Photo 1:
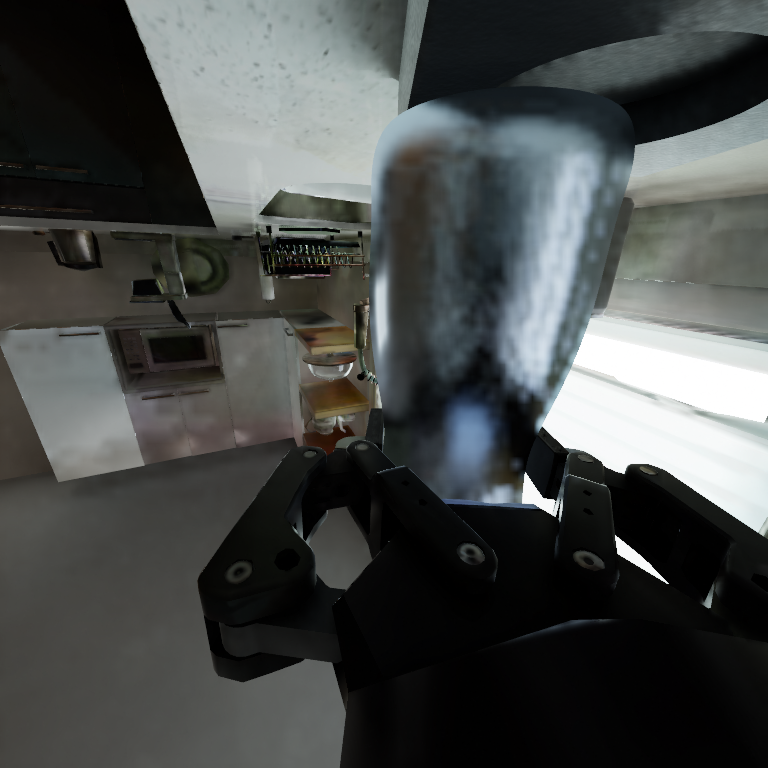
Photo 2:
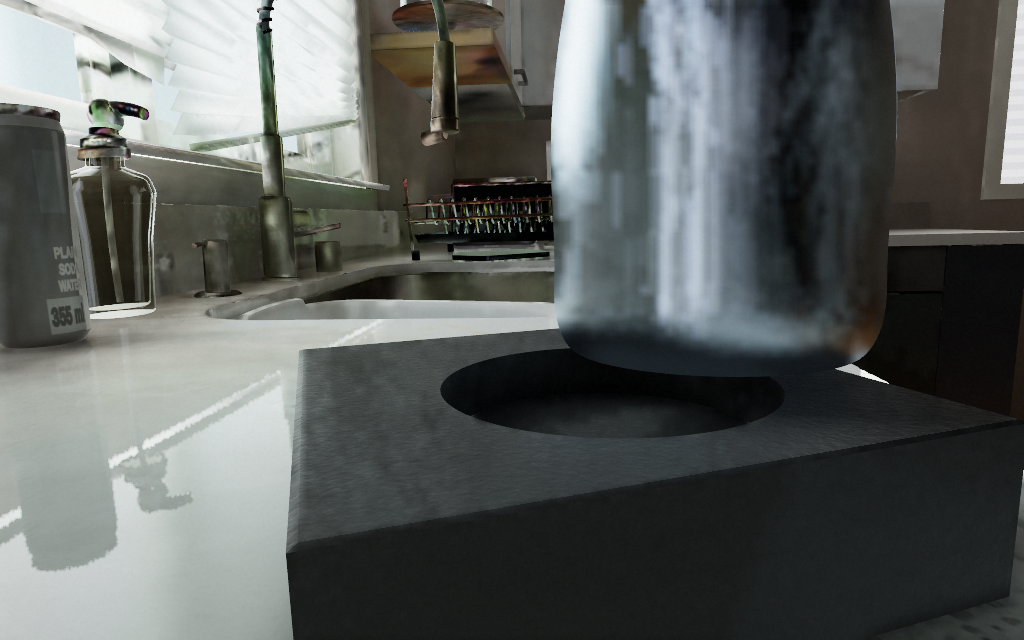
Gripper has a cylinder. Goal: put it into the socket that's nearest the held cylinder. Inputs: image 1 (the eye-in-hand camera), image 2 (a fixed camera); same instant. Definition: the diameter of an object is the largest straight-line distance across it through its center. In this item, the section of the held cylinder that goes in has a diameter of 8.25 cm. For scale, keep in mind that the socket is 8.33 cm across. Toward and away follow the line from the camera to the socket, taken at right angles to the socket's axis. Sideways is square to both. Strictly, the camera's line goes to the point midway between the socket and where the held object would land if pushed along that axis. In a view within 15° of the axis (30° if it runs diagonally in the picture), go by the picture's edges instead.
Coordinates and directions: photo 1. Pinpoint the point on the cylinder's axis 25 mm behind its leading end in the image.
(483, 217)
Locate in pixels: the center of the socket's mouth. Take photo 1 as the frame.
(599, 115)
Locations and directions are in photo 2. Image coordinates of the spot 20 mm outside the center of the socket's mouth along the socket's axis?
(605, 302)
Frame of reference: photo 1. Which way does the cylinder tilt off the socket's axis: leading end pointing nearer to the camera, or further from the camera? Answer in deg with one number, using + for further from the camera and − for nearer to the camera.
-1
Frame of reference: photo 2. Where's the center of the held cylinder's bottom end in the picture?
(706, 348)
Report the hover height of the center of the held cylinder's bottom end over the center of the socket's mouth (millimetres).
5.1
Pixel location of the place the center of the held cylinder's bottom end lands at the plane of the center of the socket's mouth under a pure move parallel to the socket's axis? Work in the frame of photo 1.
(497, 115)
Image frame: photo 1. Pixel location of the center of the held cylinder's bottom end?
(495, 134)
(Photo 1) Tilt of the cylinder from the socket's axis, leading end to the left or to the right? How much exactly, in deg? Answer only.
1° right
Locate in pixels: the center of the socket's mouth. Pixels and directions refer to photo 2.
(605, 381)
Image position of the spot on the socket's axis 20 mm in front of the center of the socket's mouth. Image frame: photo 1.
(583, 186)
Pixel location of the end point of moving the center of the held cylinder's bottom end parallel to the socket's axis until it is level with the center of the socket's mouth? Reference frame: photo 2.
(706, 366)
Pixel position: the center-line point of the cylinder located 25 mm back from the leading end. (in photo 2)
(708, 256)
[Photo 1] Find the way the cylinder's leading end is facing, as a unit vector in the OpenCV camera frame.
[0.03, -0.92, -0.39]
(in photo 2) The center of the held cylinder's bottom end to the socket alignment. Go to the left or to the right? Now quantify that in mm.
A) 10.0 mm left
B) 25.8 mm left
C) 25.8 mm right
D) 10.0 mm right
B
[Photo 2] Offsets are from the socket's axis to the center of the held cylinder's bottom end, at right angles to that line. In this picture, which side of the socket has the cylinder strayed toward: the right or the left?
It has strayed toward the right.
